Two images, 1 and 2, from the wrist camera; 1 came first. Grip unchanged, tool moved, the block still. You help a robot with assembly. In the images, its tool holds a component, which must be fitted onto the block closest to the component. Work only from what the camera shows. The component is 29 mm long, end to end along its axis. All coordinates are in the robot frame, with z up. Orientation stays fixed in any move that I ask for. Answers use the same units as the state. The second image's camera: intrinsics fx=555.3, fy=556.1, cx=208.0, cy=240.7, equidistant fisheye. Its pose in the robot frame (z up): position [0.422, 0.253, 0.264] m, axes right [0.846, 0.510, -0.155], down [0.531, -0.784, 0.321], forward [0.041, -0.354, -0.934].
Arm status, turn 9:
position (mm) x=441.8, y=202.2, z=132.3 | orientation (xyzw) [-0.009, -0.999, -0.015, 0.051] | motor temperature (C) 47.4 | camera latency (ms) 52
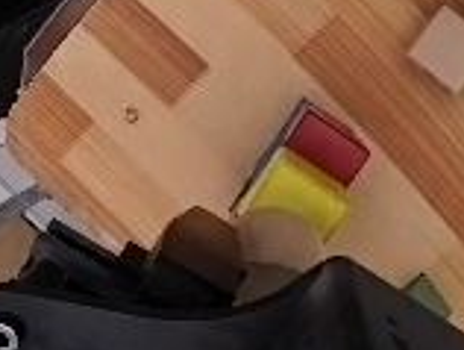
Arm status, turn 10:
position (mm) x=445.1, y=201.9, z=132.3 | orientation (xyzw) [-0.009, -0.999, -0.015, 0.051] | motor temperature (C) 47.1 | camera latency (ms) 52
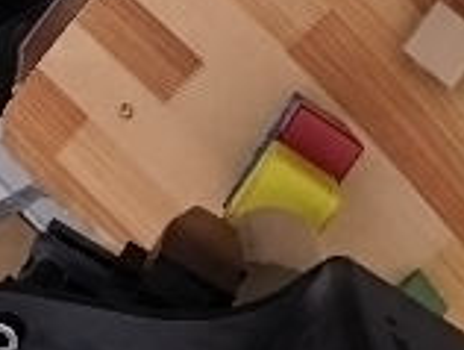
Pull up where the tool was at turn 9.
x=441.8, y=202.2, z=132.3
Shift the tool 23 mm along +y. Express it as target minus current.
x=0.0, y=23.0, z=0.0
